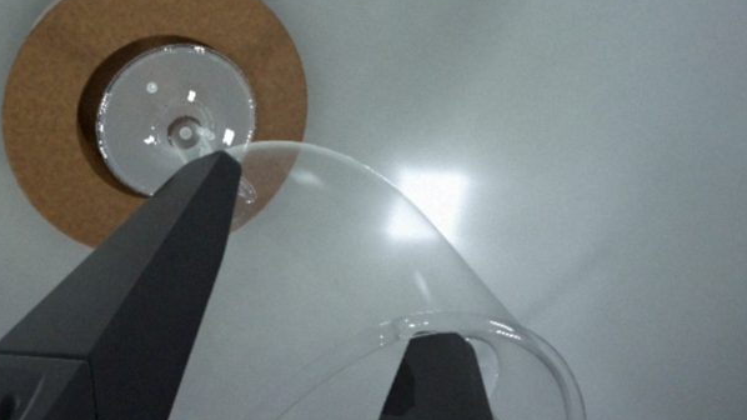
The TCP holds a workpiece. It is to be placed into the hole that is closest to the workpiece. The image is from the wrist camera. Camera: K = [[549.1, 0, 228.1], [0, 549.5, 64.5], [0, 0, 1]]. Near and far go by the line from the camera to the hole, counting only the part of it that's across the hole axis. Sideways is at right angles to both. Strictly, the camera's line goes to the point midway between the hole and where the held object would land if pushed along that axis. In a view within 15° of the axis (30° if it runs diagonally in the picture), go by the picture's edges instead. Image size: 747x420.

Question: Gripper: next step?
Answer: Move the workpiece 4 mm left and 3 mm toward the camera. Then push it straight in.
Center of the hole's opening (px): [165, 119]
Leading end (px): [178, 122]
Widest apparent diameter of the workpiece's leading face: 162 px
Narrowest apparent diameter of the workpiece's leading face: 150 px
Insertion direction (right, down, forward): [-0.25, -0.22, 0.94]
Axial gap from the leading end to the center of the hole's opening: 1 mm
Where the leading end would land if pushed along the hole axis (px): [178, 121]
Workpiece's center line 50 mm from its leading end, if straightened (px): [210, 182]
